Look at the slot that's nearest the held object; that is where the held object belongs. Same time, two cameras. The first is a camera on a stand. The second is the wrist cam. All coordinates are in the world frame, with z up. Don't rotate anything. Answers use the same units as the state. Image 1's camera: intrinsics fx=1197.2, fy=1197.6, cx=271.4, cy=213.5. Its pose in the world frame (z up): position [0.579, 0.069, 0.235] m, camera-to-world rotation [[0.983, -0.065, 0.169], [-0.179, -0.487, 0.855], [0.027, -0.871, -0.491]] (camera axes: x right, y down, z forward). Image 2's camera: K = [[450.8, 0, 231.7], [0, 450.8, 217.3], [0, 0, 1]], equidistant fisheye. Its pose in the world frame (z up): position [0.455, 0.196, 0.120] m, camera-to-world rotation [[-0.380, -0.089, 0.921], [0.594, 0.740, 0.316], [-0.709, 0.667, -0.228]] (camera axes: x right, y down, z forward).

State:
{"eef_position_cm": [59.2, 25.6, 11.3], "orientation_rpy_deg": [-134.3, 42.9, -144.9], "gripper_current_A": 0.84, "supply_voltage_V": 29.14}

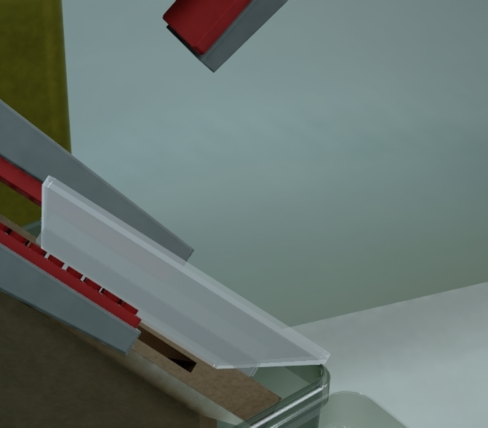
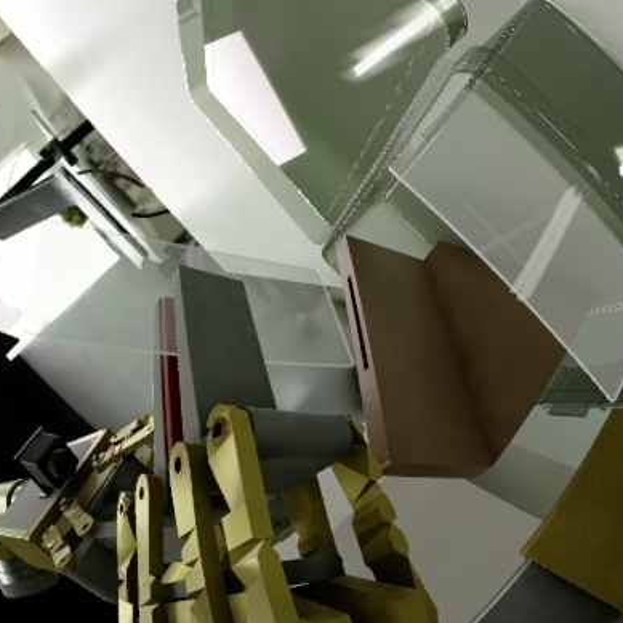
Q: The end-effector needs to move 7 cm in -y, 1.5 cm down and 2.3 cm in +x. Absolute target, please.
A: [61.5, 18.6, 9.8]
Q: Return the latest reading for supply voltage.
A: 29.14 V
